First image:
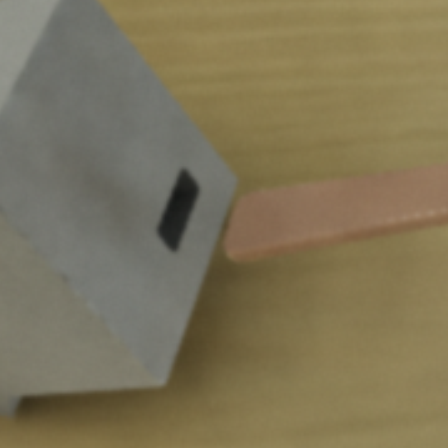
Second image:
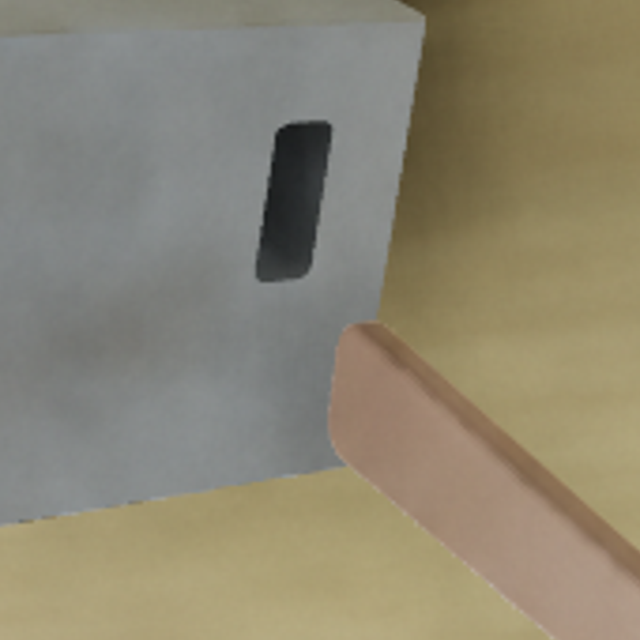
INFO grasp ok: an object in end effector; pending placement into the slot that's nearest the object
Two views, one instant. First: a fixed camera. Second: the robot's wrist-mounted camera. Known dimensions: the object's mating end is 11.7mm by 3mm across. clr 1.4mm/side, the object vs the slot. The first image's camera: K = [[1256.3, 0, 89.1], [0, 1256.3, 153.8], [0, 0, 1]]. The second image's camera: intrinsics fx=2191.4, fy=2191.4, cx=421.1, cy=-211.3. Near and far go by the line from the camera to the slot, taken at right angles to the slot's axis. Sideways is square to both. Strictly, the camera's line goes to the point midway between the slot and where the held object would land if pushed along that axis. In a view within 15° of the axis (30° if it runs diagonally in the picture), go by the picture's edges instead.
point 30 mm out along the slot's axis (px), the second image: [496, 356]
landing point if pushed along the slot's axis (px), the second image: [255, 299]
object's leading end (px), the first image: [232, 229]
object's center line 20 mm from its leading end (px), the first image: [350, 209]
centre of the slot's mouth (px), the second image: [293, 201]
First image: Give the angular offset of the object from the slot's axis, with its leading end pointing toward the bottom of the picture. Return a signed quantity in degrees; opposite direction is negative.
0
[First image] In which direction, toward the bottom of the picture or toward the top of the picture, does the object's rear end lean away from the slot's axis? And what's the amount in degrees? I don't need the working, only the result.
0°
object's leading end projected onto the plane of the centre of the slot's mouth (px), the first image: [154, 241]
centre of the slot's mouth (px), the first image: [178, 209]
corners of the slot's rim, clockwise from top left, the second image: [277, 123], [334, 120], [309, 277], [252, 284]
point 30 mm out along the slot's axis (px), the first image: [342, 180]
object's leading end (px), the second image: [344, 376]
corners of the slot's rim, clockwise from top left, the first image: [182, 165], [200, 187], [175, 255], [155, 232]
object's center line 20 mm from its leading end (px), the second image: [486, 499]
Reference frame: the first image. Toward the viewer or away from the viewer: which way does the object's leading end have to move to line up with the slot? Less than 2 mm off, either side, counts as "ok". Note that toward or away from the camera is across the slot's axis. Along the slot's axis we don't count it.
away
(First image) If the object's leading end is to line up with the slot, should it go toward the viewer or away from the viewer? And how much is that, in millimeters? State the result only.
away, 8 mm
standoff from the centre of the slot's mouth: 15 mm
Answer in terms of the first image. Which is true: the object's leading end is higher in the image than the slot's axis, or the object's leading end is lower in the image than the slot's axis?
lower
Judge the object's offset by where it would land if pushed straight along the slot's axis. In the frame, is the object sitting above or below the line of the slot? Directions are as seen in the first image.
Below
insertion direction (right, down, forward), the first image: [-0.75, 0.17, 0.64]
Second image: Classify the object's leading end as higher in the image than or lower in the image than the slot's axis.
lower
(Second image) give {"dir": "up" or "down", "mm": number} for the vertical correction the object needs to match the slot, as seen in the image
{"dir": "up", "mm": 8}
